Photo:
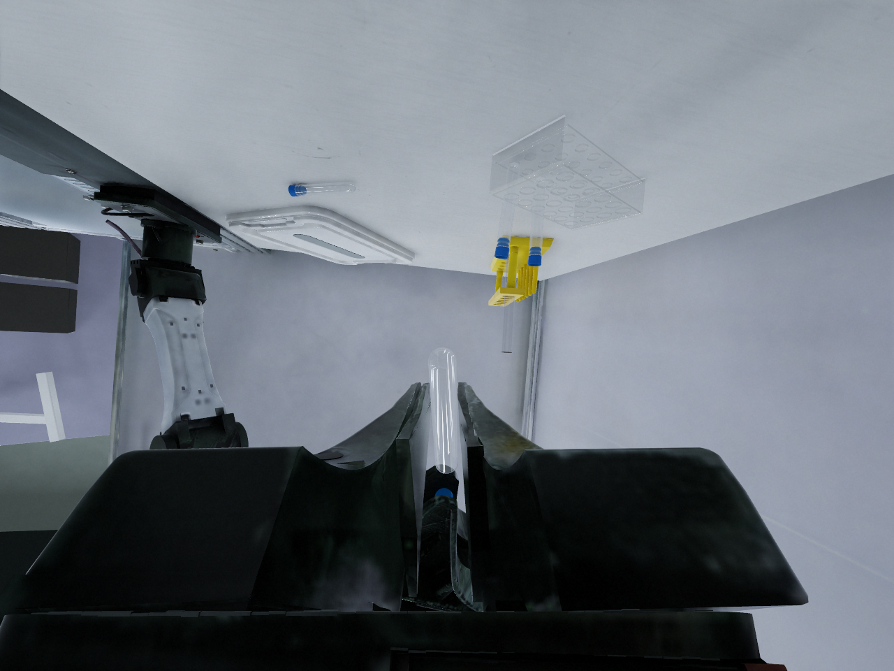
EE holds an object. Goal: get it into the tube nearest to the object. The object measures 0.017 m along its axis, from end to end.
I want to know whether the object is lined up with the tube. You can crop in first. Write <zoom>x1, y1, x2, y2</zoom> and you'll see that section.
<zoom>390, 420, 490, 520</zoom>
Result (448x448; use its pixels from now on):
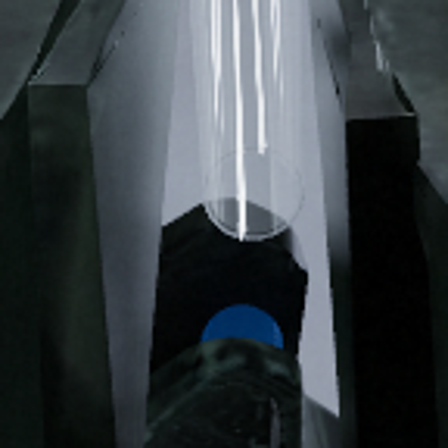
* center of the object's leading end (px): [241, 339]
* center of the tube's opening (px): [253, 192]
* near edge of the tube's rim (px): [255, 237]
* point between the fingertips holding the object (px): [313, 311]
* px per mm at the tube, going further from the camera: 7.7
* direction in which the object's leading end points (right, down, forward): [-0.02, -0.81, -0.59]
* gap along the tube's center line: 33 mm
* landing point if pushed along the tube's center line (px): [233, 194]
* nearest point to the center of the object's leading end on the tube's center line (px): [259, 337]

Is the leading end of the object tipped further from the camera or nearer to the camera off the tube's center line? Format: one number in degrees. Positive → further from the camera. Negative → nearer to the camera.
0
